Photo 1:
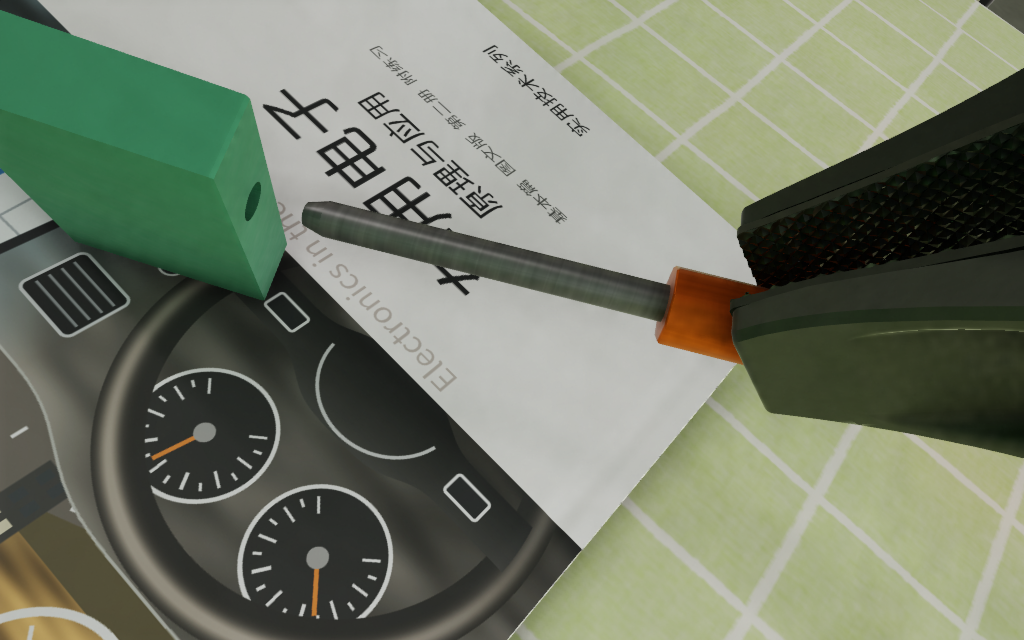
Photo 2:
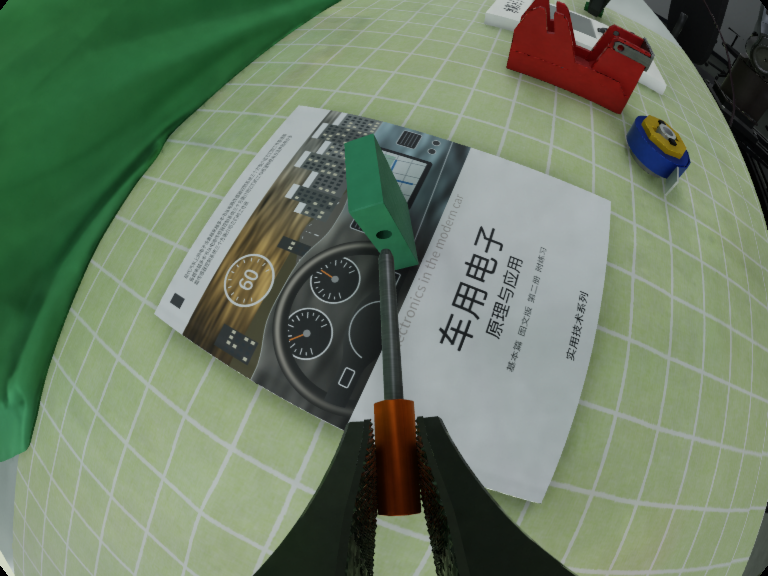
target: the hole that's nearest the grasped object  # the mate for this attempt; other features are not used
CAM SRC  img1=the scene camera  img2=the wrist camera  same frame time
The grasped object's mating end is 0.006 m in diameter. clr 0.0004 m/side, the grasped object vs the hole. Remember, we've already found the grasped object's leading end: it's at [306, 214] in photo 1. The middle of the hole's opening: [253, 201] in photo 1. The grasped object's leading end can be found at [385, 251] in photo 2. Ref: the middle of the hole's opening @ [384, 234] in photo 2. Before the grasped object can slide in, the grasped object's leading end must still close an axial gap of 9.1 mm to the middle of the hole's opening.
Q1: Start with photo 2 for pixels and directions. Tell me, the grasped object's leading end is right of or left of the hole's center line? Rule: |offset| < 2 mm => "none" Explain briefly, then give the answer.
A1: Leading end at [385, 251], hole at [384, 234]
Gap along the axis ≈ 9.1 mm
Pushed straight in, it lands at [383, 232]
Its miss has a component of 0.6 px left
Scale that way ≈ 2.43 px/mm
Offset = 0.6 / 2.43 = 0.2 mm
Final answer: none

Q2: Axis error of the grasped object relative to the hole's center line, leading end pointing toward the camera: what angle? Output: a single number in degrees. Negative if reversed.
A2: -11

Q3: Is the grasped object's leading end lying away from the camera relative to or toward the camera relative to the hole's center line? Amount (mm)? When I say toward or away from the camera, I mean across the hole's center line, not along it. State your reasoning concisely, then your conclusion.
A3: Photo 2: leading end at [385, 251], hole at [384, 234]
Photo 1: leading end at [306, 214], hole at [253, 201]
Let g be the gap along the axis, d the offset away from photo 2's camera, and s the offset to the right in photo 2
s ≈ -0.2 mm
In photo 2 it looks 6.8 mm out along the axis: 0.85 g + 0.53 d = 6.8
In photo 1 it looks -0.8 mm across the axis (down is positive): 0.58 d - 0.81 s = -0.8
Solving: g = 9.0 mm, d = -1.7 mm
Final answer: Toward, 1.7 mm

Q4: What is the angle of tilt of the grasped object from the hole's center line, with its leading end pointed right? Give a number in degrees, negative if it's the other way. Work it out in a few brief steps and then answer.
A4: Leading end at [385, 251]
50 mm back along its center line: [392, 373]
If it were straight, that would be at [402, 379]
The difference has a component of 8.5 px left
At about 3.02 px/mm, that's 8.5 / 3.02 = 2.8 mm
Its rear end leans asin(2.8 / 50) = 3° that way, so its leading end points right
Final answer: 3

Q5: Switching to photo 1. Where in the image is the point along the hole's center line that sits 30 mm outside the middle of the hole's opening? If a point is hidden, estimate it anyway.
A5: [428, 258]

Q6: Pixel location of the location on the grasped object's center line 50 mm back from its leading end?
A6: [604, 288]

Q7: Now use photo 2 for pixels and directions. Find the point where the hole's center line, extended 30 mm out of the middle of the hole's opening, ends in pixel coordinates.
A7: [393, 302]

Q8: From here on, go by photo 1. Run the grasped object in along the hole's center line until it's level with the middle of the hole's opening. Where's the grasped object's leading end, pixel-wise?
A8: [252, 196]
